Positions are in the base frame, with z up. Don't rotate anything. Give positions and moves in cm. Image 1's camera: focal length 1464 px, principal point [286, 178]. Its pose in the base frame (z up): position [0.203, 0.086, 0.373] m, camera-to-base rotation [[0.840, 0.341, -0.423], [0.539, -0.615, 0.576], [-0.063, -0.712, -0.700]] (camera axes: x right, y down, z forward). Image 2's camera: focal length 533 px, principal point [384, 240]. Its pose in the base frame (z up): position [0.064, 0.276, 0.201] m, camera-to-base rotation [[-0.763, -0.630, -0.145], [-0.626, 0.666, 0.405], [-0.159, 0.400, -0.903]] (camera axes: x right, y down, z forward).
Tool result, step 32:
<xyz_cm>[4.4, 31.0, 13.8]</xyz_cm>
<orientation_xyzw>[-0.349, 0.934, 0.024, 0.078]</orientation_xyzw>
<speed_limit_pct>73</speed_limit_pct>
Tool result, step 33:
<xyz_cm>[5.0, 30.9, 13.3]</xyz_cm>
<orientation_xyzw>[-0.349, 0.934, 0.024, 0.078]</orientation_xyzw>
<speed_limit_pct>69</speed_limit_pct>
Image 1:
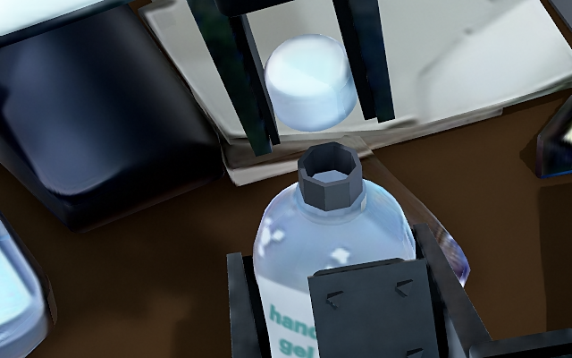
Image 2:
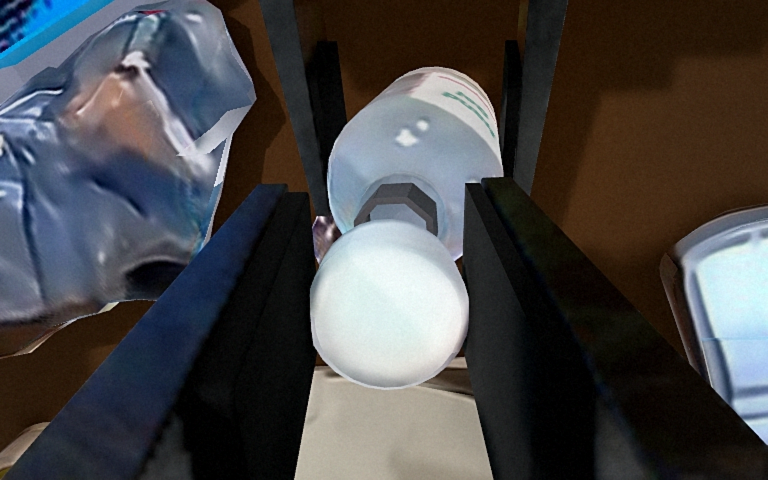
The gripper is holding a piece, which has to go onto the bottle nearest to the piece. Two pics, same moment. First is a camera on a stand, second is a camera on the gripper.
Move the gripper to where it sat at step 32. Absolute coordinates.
[4.4, 31.0, 13.8]
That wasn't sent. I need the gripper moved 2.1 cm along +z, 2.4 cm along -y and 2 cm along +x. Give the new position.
[7.0, 28.5, 15.4]
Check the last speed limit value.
69%
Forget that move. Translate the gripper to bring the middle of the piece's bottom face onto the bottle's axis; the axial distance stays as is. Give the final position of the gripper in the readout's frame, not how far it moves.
[5.1, 31.3, 13.3]
